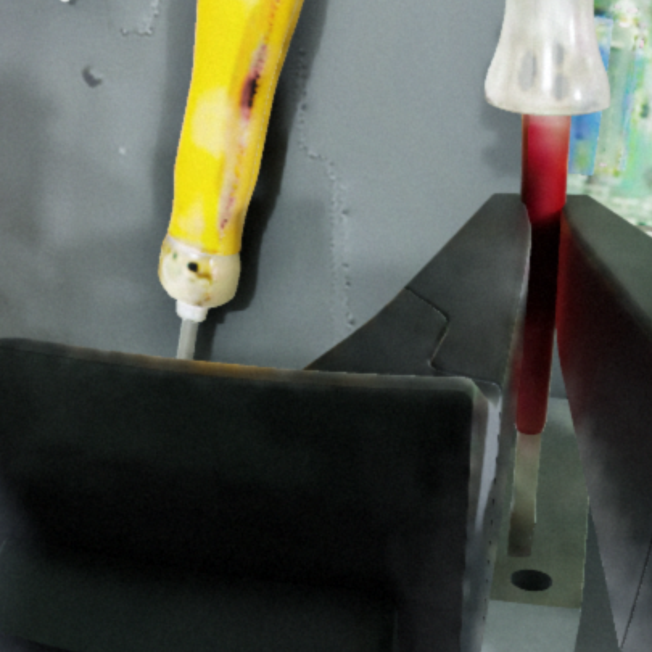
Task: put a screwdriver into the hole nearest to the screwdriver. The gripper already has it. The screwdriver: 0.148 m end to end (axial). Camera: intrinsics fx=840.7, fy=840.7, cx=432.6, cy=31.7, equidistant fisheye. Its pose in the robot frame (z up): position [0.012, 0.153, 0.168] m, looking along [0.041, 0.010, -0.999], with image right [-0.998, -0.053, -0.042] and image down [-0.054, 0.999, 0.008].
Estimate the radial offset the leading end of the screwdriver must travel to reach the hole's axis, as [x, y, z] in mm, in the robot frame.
[-1.8, 0.0, 3.5]
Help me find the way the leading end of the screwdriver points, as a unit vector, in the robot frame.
[-0.02, 1.00, -0.04]
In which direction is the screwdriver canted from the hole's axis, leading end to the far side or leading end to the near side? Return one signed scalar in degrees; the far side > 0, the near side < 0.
2.6
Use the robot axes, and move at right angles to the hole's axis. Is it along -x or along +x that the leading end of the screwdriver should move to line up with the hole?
-x
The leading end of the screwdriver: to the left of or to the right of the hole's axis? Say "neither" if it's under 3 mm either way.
neither
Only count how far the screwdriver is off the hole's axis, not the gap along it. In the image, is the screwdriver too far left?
Yes
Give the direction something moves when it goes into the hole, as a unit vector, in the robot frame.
[0.00, 1.00, 0.00]
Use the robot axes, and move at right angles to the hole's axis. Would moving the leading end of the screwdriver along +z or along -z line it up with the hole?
+z
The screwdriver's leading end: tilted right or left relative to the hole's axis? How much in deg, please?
Right, 1.1 degrees
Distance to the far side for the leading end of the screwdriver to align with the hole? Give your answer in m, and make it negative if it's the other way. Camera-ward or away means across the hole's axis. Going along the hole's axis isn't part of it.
-0.003
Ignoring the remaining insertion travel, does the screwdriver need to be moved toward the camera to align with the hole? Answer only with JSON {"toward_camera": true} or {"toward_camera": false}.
{"toward_camera": true}
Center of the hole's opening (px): (531, 580)
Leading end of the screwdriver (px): (518, 556)
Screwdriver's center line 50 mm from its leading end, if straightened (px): (551, 231)
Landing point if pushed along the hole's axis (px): (517, 565)
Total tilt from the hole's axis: 2.9 degrees
